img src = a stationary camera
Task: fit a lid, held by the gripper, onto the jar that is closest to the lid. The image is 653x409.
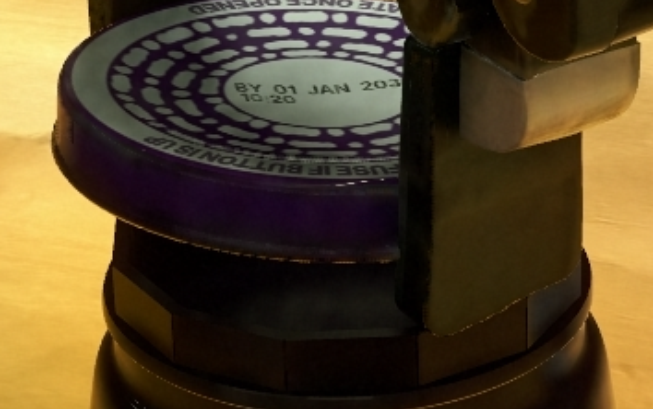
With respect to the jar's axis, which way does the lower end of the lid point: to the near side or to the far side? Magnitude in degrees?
near side, 2°
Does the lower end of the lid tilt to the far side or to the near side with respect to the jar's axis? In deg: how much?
near side, 2°
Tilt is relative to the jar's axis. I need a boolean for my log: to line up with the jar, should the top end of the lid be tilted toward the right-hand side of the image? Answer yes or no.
no
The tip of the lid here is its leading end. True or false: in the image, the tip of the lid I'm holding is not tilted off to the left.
False
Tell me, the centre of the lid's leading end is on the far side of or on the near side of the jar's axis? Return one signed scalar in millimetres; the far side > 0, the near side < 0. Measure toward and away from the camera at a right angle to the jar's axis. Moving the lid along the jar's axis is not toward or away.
6.4
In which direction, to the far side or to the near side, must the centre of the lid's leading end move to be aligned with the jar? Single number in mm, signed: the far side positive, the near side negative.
-6.4
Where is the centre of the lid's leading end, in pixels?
[315, 151]
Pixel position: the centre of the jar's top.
[344, 225]
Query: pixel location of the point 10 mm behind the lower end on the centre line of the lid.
[319, 78]
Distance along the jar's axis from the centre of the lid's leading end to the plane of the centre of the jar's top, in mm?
7.5 mm
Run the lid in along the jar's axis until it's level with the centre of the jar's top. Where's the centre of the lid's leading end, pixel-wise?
[318, 204]
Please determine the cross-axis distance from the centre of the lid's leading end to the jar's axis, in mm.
7.2 mm
